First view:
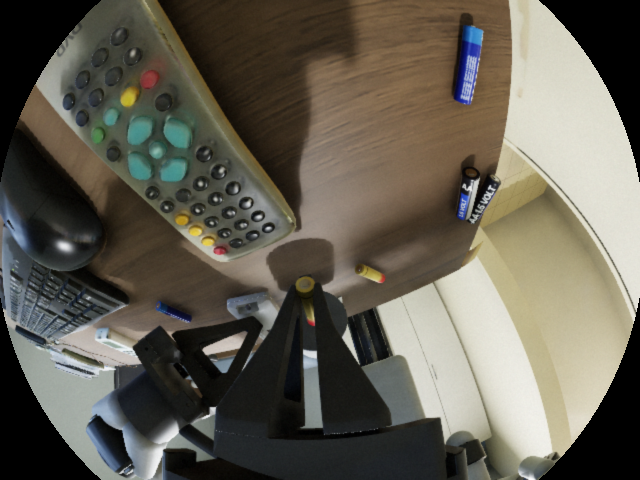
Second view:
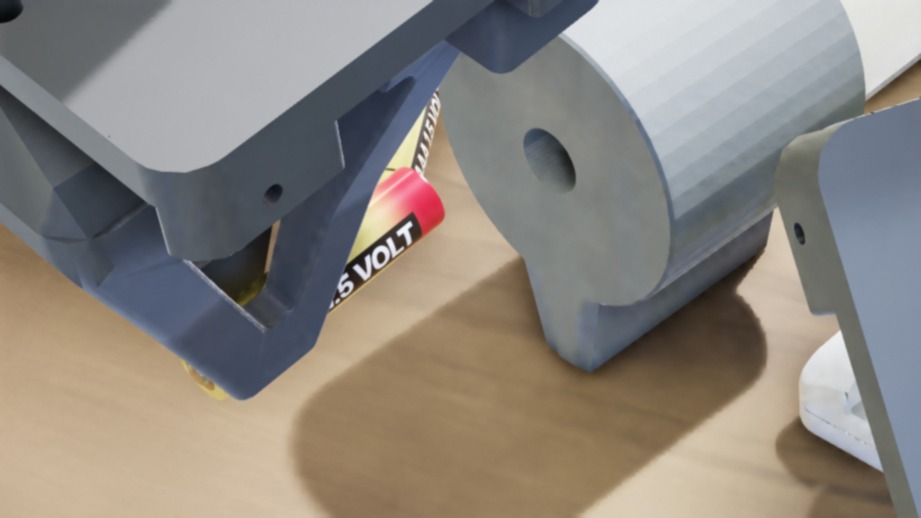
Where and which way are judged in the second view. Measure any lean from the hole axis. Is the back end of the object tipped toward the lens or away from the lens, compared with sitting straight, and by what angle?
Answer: Away from the lens, 5.3°
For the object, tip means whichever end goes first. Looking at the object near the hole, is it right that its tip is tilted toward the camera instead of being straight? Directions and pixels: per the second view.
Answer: Yes
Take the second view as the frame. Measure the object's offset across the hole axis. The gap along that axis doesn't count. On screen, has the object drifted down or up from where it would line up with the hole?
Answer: Up
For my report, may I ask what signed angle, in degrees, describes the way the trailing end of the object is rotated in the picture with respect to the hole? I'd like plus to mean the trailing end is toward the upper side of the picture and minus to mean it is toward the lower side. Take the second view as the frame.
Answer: -5.9°
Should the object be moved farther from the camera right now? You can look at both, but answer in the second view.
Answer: Yes
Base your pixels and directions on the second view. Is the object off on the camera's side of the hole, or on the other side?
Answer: the camera's side
